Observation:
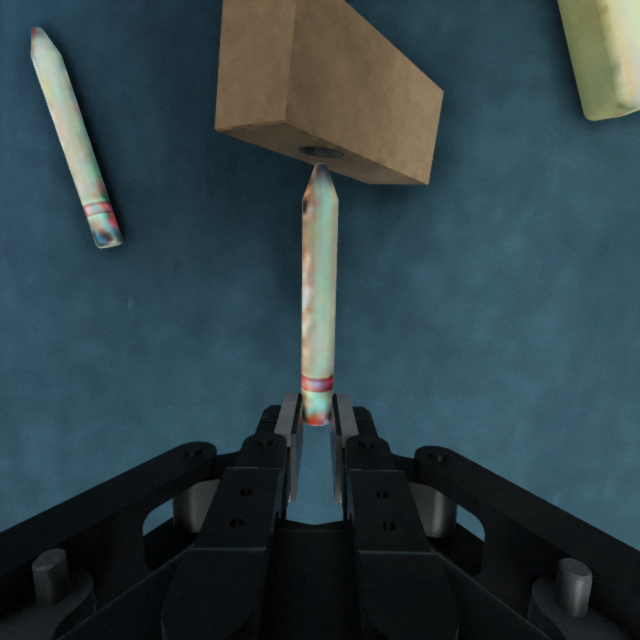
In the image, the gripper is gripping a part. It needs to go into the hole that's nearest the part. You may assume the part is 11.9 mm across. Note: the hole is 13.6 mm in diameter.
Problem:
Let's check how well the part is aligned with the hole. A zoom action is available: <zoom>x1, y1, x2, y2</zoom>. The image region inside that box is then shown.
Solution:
<zoom>220, 80, 430, 290</zoom>
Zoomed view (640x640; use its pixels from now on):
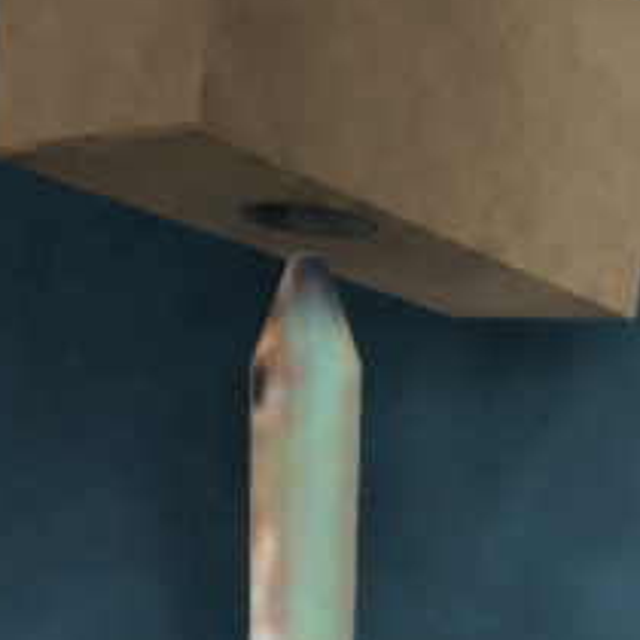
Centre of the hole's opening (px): (308, 220)
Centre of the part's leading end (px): (307, 254)
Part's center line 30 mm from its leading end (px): (303, 538)
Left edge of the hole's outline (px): (245, 212)
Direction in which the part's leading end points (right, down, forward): [0.02, -0.97, -0.25]
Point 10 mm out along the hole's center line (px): (297, 316)
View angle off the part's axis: 83 degrees
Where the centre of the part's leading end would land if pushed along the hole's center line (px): (312, 215)
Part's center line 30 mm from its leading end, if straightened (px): (275, 537)
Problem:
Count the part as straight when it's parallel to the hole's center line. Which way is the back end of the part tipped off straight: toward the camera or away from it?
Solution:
The back end is tipped away from the camera.
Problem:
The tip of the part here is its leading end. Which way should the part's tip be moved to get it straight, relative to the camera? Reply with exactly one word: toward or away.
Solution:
away
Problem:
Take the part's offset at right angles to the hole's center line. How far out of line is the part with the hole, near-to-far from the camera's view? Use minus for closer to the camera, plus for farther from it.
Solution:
-2.6 mm
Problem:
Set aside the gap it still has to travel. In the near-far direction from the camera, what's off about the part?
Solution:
It's too near the camera.
